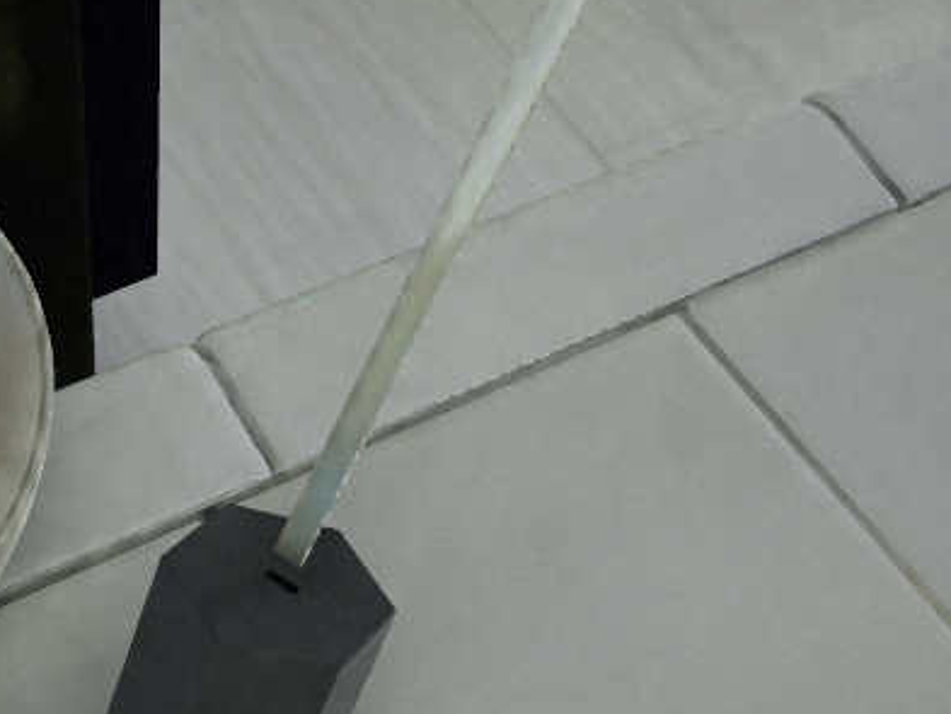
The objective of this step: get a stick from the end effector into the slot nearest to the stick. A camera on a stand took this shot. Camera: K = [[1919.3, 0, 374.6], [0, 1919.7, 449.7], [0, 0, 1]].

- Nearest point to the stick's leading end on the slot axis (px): (288, 565)
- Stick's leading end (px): (288, 557)
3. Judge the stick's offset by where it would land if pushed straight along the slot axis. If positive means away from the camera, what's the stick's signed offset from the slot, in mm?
+1.8 mm
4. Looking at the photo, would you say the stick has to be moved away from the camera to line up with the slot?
No
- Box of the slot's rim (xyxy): [262, 568, 300, 594]
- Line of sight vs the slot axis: 51°
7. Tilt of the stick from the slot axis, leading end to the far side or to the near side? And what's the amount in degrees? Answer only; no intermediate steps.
4° to the near side
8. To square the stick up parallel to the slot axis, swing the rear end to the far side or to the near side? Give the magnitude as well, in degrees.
4° to the near side
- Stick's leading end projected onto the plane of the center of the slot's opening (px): (281, 573)
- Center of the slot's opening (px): (281, 581)
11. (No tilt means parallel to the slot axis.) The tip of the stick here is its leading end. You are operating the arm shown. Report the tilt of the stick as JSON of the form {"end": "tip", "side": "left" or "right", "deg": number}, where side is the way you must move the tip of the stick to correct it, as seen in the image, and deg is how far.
{"end": "tip", "side": "right", "deg": 4}
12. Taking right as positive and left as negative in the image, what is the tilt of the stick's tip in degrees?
-4°
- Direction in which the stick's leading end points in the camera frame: [-0.39, 0.77, 0.50]
